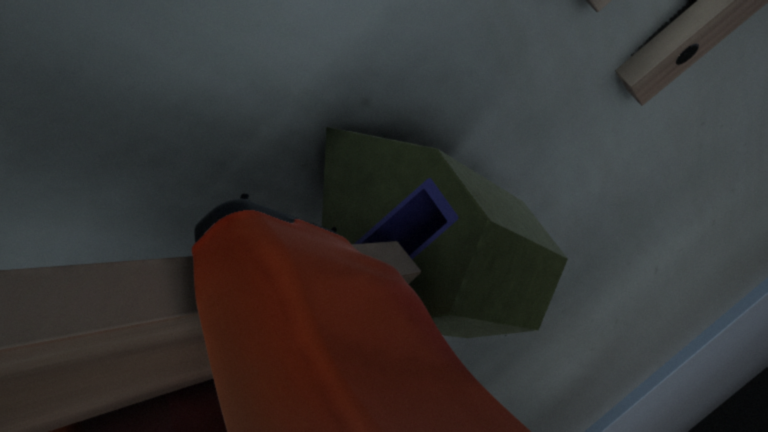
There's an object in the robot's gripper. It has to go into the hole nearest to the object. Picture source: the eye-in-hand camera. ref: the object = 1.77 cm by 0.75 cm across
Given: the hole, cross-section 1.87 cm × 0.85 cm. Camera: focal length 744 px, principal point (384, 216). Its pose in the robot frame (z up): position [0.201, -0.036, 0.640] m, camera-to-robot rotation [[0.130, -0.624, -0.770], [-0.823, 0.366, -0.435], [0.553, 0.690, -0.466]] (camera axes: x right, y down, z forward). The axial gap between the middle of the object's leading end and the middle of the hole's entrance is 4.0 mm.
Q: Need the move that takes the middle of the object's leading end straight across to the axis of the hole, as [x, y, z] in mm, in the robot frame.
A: [5.7, -5.8, -5.9]
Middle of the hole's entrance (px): (399, 237)
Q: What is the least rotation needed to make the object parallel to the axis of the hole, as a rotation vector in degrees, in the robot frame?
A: [-8, 8, -3]
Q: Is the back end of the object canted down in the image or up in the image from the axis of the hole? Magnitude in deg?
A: Down, 9°
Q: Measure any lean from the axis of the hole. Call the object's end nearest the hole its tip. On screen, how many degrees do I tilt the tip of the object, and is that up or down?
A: 9°, down
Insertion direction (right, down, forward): [0.49, 0.19, 0.85]
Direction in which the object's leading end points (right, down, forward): [0.40, 0.00, 0.91]
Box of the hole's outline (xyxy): [352, 188, 448, 285]
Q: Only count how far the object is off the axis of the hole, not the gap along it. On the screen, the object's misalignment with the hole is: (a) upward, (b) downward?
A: (b) downward
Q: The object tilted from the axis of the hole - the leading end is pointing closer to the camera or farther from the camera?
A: Farther
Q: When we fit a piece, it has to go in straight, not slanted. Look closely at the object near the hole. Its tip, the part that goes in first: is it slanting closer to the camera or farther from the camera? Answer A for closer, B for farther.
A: B
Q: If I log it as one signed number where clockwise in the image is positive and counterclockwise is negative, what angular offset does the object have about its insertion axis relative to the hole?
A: -2°
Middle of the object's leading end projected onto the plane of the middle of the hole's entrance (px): (387, 289)
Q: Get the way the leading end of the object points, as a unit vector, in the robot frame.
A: [-0.65, -0.73, -0.20]
